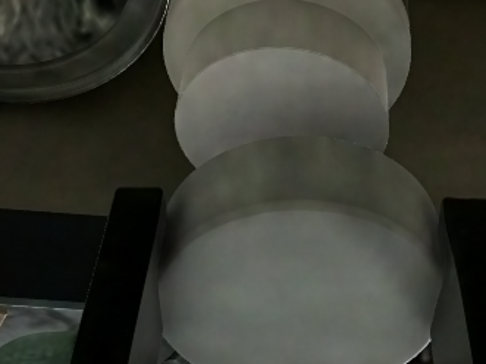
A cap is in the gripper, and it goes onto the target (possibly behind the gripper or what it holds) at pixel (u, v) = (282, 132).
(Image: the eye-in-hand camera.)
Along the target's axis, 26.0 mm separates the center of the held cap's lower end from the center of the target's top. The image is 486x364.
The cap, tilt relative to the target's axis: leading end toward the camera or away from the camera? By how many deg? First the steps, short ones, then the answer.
If it were straight, the cap would be seen about 51° from end-on
It's seen about 46° from end-on
Its back end leans 51 - 46 = 5° toward the camera, so its leading end points away from the camera
Final answer: away, 5°
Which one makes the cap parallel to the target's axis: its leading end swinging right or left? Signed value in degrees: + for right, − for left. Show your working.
Leading end at (301, 240)
10 mm back along its center line: (300, 284)
If it were straight, that would be at (299, 287)
The difference has a component of 1.0 px right
At about 6.14 px/mm, that's 1.0 / 6.14 = 0.2 mm
Its back end leans asin(0.2 / 10) = 1° that way, so its leading end points left
Final answer: 1
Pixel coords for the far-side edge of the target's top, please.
(279, 203)
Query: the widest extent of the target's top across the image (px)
214 px
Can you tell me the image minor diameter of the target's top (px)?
152 px
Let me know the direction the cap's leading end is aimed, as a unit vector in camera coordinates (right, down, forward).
[-0.04, -0.67, 0.74]
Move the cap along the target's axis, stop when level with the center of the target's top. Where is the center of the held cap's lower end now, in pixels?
(306, 134)
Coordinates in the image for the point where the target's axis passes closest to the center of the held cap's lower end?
(274, 237)
